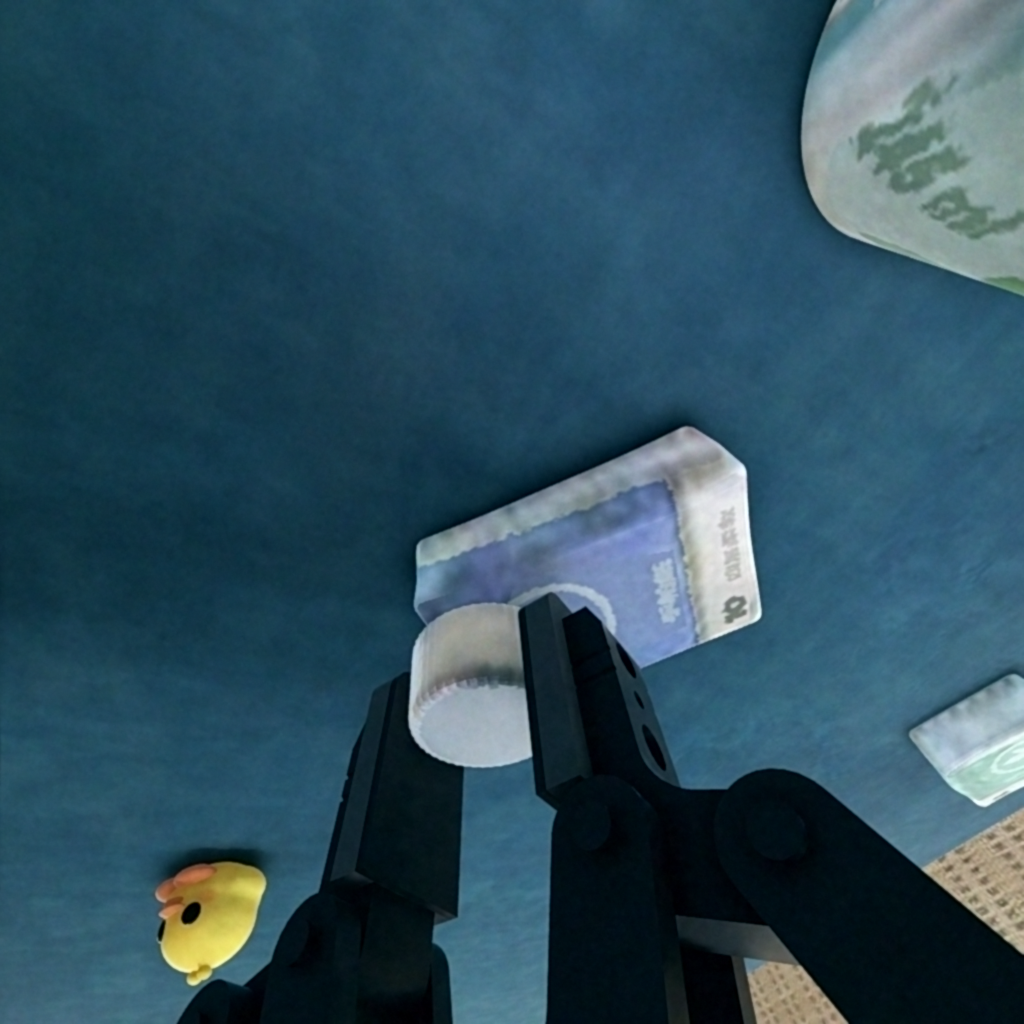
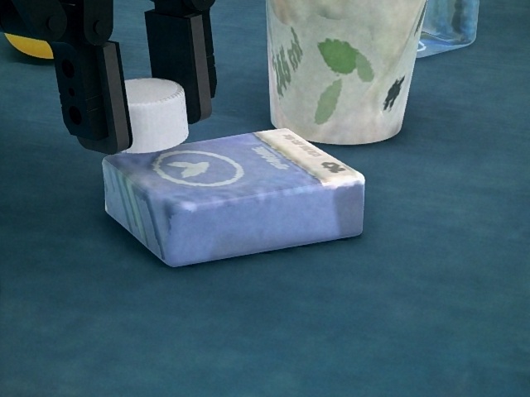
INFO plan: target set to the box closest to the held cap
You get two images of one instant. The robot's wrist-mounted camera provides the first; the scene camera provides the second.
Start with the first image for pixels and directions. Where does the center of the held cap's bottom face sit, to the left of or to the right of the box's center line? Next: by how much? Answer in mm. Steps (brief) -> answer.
Leading end at (485, 653), box at (605, 618)
Gap along the axis ≈ 8.3 mm
Pushed straight on, it lands at (480, 623)
Its miss has a component of 120.8 px left
Scale that way ≈ 4.4 px/mm
Offset = 120.8 / 4.4 = 27.5 mm
So: left, 27.5 mm
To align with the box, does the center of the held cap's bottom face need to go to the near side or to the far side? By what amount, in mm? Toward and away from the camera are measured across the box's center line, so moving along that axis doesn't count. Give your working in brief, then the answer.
The first image: leading end at (485, 653), box at (605, 618)
The second image: leading end at (144, 137), box at (232, 164)
Let g be the gap along the axis, d the offset away from the first image's camera, and s the offset to the right in the first image
s ≈ -27.5 mm
In the first image it looks -3.2 mm out along the axis: 0.78 g + 0.62 d + 0.09 s = -3.2
In the second image it looks 7.6 mm out along the axis: 0.93 g - 0.33 d + 0.15 s = 7.6
Solving: g = 8.4 mm, d = -11.8 mm
So: far side, 11.8 mm
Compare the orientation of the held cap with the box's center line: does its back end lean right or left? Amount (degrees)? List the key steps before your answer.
Leading end at (485, 653)
10 mm back along its center line: (488, 694)
If it were straight, that would be at (493, 694)
The difference has a component of 5.4 px left
At about 5.21 px/mm, that's 5.4 / 5.21 = 1.0 mm
Its back end leans asin(1.0 / 10) = 6° that way, so its leading end points right
So: left, 6 degrees
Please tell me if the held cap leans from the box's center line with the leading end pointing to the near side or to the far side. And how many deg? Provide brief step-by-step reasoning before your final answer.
If it were straight, the held cap would be seen about 51° from end-on
It's seen about 50° from end-on
Its back end leans 51 - 50 = 1° to the near side, so its leading end points to the far side
So: far side, 1 degree
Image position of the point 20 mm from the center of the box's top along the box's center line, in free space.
(638, 690)
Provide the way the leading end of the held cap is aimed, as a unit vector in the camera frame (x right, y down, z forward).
[-0.09, -0.57, 0.81]
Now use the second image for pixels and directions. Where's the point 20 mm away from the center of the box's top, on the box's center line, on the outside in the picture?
(234, 108)
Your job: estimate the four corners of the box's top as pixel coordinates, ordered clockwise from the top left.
(99, 154), (287, 125), (365, 173), (169, 207)
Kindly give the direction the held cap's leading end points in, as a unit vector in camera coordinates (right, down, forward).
[0.06, 0.92, 0.38]
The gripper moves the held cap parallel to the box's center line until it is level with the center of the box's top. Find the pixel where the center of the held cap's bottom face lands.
(144, 160)
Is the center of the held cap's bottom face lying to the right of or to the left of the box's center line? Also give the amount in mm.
left, 29.9 mm
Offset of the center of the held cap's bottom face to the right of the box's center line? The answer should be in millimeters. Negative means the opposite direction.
-29.9
